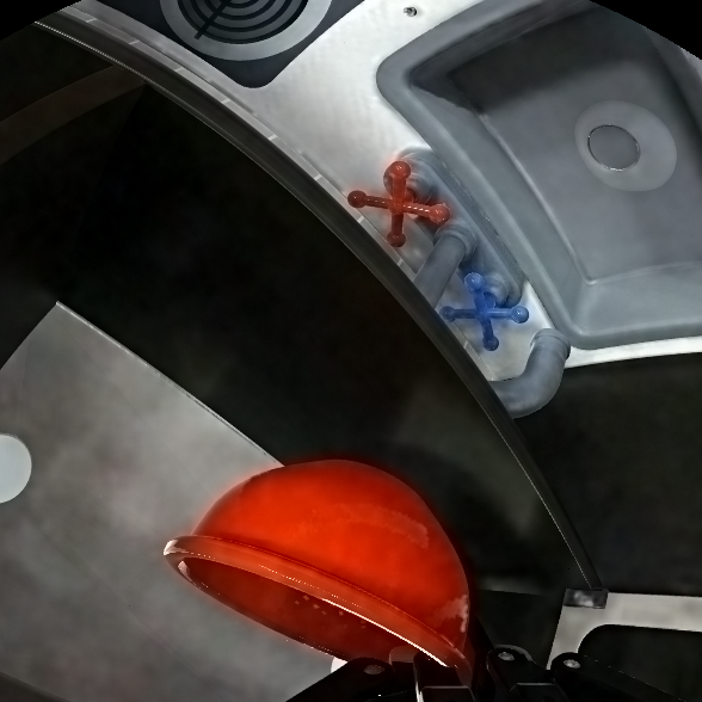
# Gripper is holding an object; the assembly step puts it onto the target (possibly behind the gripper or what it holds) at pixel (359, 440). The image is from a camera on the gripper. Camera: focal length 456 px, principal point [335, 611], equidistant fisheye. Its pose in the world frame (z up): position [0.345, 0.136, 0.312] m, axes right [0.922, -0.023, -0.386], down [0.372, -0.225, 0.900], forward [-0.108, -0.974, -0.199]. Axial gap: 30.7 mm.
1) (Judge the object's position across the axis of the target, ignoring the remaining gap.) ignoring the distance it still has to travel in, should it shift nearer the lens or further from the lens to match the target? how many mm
further from the lens, 14.9 mm
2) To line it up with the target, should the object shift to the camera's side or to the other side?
the other side
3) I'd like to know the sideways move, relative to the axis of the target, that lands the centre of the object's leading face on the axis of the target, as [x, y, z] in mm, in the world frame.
[-15.4, -12.3, 0.0]
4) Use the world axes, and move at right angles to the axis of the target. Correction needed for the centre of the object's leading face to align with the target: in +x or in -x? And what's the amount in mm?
15.4 mm -x
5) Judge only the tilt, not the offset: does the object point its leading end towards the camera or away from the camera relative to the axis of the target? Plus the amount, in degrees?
0°
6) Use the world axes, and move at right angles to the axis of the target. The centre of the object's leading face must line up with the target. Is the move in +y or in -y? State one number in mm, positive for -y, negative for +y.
12.3
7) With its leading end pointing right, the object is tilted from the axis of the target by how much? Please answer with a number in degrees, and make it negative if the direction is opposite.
0
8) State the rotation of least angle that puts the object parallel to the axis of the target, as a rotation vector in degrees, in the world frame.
[0, 0, 0]
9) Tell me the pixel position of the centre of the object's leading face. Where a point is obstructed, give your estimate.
[368, 498]
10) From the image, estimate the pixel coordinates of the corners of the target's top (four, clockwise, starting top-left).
[149, 84], [597, 601], [426, 584], [56, 300]
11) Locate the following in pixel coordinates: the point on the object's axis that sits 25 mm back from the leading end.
[342, 557]
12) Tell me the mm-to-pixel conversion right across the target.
2.4
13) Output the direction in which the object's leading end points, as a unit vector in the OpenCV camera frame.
[0.39, -0.90, 0.20]
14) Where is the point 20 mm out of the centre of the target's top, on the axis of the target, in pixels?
[341, 477]
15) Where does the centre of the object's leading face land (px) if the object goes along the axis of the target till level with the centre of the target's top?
[396, 435]
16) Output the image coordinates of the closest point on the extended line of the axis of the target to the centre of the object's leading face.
[330, 499]
